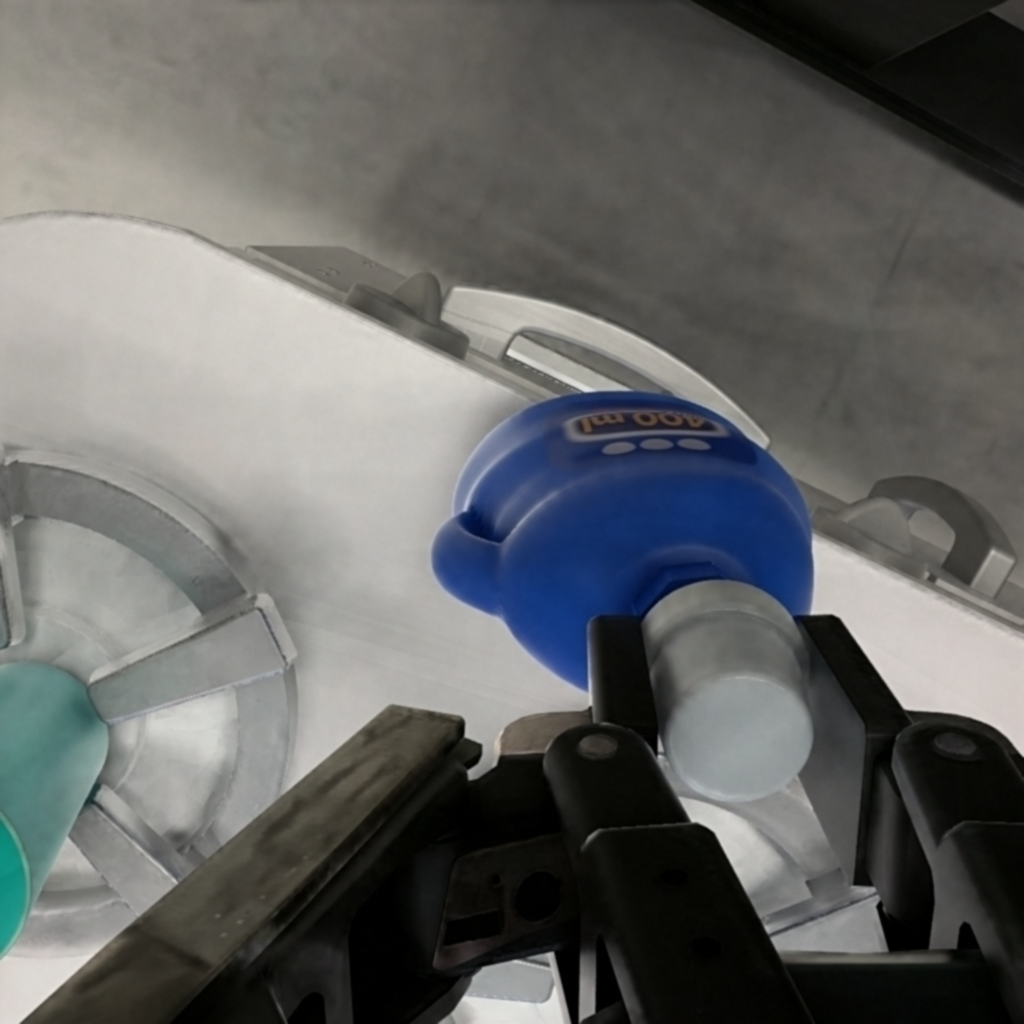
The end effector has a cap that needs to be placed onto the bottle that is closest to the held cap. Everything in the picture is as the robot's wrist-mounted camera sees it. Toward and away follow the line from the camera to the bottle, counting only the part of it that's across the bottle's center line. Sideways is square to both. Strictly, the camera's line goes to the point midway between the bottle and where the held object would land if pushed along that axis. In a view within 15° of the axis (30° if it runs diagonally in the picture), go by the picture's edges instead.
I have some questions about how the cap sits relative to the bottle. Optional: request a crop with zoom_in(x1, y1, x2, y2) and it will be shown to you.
zoom_in(550, 470, 850, 770)
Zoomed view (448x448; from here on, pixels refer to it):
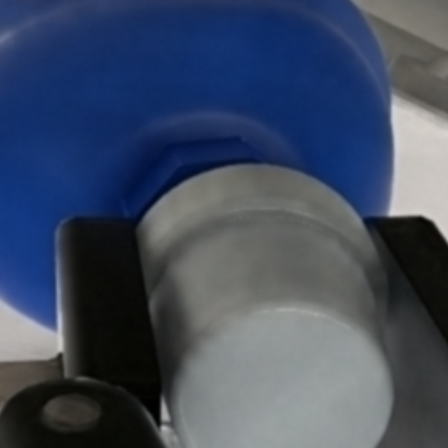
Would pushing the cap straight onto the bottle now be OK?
Not yet. Swing the cap's back end 7 deg right and 3 deg to the near side, pivoting on its leading end. Then slide it straight on.
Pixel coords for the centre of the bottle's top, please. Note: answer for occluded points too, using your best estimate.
(224, 245)
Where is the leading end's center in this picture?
(247, 279)
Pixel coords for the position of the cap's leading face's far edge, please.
(307, 376)
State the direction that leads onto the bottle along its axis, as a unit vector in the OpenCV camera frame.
[-0.04, -0.22, 0.97]
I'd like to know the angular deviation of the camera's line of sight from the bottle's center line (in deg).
22
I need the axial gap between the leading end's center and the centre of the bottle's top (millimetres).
10.4
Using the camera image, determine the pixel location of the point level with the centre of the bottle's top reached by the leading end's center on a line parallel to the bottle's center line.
(226, 245)
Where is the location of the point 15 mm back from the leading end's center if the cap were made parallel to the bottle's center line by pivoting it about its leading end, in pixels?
(282, 337)
